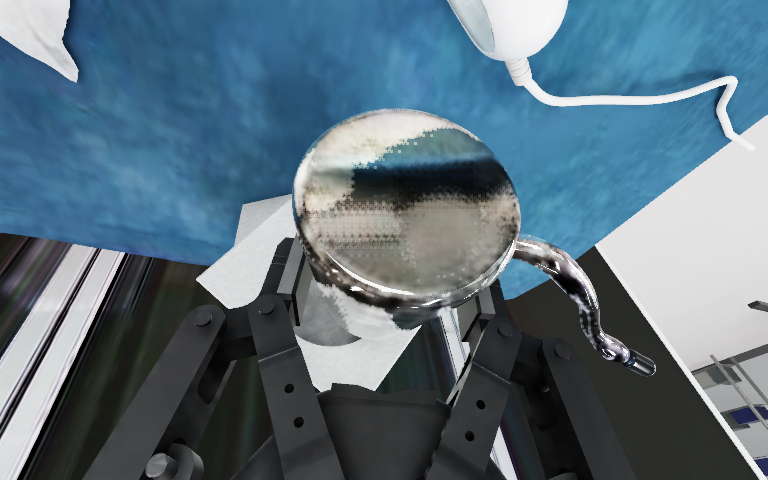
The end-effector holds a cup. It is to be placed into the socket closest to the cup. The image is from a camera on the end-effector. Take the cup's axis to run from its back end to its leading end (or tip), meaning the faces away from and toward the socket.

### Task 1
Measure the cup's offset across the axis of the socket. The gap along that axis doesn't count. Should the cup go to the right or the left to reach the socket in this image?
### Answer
The left
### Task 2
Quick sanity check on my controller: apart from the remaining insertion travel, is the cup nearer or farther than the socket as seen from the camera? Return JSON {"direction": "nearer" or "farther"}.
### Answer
{"direction": "nearer"}
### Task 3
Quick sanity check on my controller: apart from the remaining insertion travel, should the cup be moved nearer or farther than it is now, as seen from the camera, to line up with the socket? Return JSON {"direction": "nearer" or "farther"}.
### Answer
{"direction": "farther"}
